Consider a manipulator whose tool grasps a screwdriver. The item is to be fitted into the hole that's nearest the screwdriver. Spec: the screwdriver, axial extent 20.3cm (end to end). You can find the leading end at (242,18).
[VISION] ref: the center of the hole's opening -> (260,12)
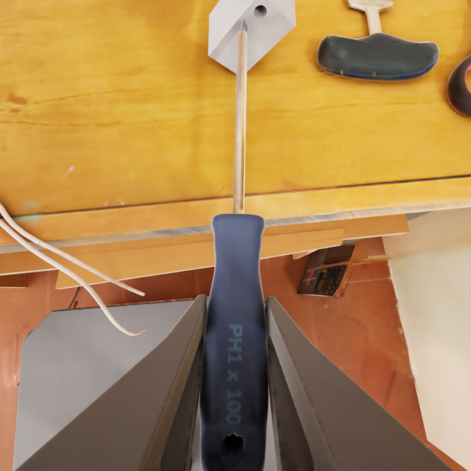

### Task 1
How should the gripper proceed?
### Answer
Move the screwdriver 8.9 mm right and 0.9 mm toward the camera. Then push it straight in.
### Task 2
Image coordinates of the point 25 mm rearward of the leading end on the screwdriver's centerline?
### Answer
(241,60)
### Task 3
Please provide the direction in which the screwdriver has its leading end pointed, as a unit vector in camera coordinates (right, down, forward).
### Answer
[0.03, -0.98, 0.20]
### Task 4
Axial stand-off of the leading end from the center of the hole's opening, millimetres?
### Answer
2.4 mm
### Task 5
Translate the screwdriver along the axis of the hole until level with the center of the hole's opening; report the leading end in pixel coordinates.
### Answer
(242,15)
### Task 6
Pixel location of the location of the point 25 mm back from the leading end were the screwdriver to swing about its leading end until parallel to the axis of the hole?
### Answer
(243,60)
